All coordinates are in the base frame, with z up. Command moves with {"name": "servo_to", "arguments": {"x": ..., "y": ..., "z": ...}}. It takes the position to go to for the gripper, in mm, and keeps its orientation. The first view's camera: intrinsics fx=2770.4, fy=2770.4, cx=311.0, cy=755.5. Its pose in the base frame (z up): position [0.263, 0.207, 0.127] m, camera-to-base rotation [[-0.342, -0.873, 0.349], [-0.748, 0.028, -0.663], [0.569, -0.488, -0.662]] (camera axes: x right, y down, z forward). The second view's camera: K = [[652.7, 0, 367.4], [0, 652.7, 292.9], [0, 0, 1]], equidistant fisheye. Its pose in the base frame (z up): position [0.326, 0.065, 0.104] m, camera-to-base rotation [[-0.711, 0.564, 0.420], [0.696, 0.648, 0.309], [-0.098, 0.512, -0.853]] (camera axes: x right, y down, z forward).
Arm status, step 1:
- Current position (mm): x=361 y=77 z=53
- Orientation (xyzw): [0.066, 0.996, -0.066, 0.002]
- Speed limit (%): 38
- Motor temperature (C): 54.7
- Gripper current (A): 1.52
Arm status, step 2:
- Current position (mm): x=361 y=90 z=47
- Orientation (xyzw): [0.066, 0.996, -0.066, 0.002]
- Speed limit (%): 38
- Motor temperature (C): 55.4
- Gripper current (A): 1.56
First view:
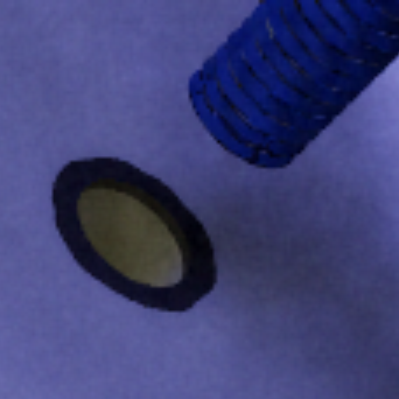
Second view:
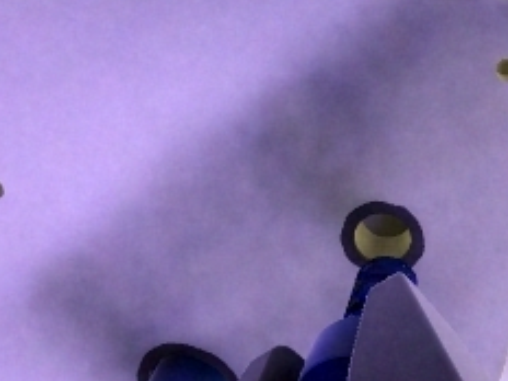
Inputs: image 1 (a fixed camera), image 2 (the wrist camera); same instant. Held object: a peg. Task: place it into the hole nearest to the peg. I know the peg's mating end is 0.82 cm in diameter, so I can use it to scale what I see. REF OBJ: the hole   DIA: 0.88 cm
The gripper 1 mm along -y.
{"name": "servo_to", "arguments": {"x": 361, "y": 89, "z": 47}}
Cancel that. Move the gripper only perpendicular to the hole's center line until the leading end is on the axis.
{"name": "servo_to", "arguments": {"x": 362, "y": 89, "z": 47}}
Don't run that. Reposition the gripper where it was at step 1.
{"name": "servo_to", "arguments": {"x": 361, "y": 77, "z": 53}}
